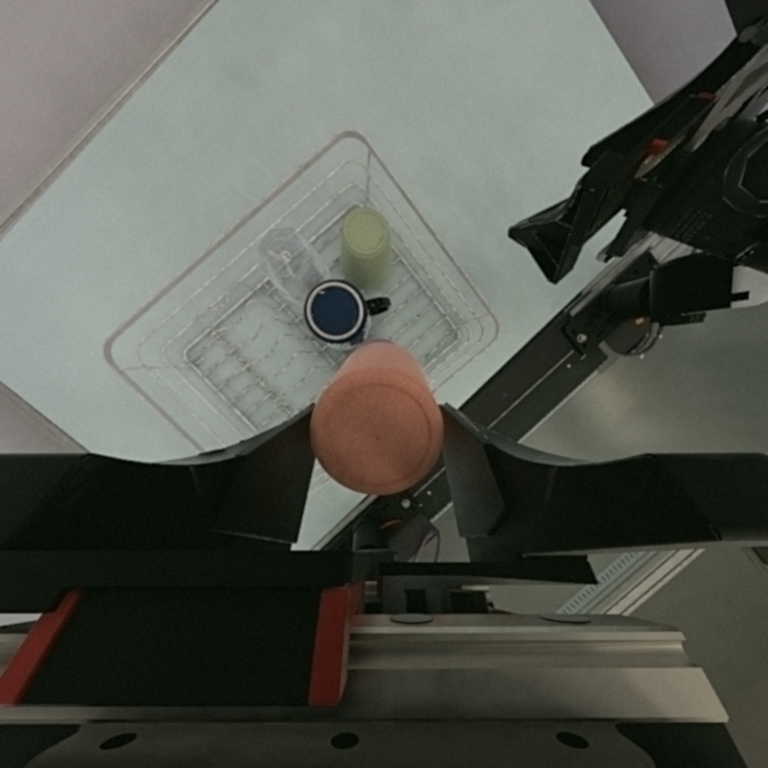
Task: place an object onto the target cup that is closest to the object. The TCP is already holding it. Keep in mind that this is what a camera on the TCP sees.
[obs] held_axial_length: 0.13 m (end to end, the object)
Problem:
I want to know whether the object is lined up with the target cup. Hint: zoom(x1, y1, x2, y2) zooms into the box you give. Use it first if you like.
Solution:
zoom(280, 310, 450, 480)
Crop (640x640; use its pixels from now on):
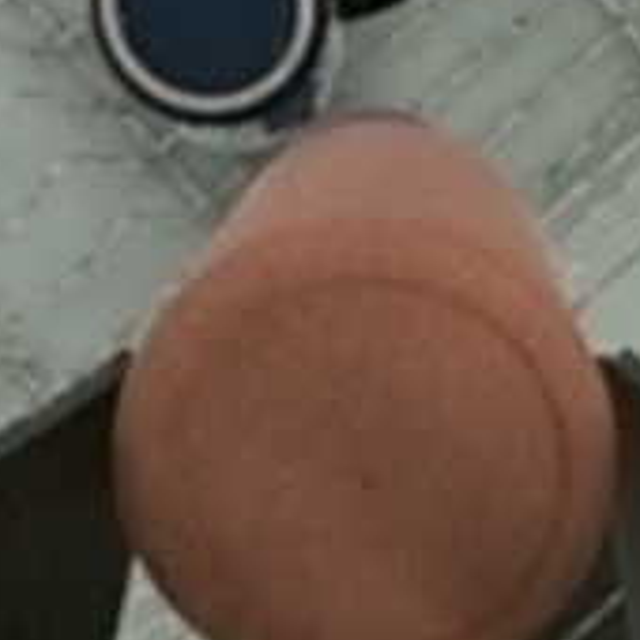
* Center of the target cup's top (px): (383, 213)
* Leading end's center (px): (381, 281)
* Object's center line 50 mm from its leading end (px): (377, 325)
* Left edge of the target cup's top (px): (284, 214)
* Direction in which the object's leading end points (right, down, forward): [0.01, -0.19, 0.98]
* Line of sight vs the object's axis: 11°
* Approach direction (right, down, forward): [-0.06, -0.11, 0.99]

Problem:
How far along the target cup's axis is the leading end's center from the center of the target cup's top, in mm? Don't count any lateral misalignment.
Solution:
Unclear when looking along the axis: probably 2 to 29 mm. A side view would settle it.
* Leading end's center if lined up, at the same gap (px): (388, 217)
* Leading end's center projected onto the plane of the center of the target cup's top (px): (377, 272)
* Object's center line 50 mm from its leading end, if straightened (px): (392, 308)

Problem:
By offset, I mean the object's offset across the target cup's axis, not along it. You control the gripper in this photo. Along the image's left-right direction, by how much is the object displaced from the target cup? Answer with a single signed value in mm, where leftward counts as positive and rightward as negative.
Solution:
+2 mm

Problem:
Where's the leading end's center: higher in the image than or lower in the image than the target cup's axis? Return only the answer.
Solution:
Lower

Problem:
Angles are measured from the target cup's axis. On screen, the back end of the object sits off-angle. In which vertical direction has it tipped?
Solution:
Down

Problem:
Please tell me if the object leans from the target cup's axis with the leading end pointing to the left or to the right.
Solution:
Right

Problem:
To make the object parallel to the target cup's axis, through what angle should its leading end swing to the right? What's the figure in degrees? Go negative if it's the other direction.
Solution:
-4
